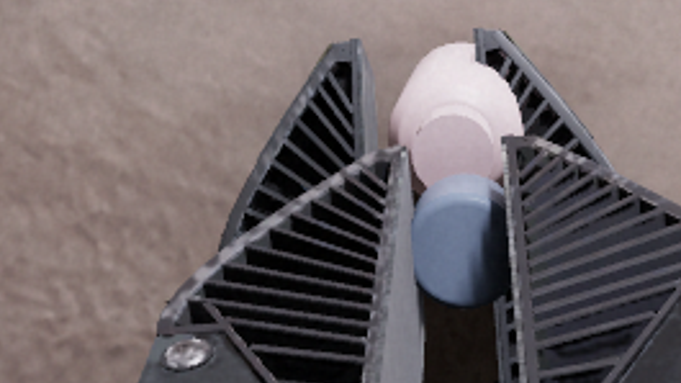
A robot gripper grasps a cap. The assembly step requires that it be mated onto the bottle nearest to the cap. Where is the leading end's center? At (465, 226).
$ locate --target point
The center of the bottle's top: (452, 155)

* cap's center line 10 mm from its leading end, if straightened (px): (464, 243)
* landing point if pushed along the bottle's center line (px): (465, 225)

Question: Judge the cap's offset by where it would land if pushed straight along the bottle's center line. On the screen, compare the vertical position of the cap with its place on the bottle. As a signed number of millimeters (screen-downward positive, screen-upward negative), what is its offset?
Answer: +9.8 mm
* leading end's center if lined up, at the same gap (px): (452, 156)
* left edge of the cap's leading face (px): (411, 225)

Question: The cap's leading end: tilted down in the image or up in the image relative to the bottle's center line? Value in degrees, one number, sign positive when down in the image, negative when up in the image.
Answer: 0

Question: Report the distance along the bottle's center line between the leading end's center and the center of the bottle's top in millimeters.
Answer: Can't tell exactly when looking along the axis: roughly 0 to 6 mm. A side view would settle it.
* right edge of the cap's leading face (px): (520, 227)
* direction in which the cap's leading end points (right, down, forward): [0.07, -0.02, 1.00]
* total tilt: 1°
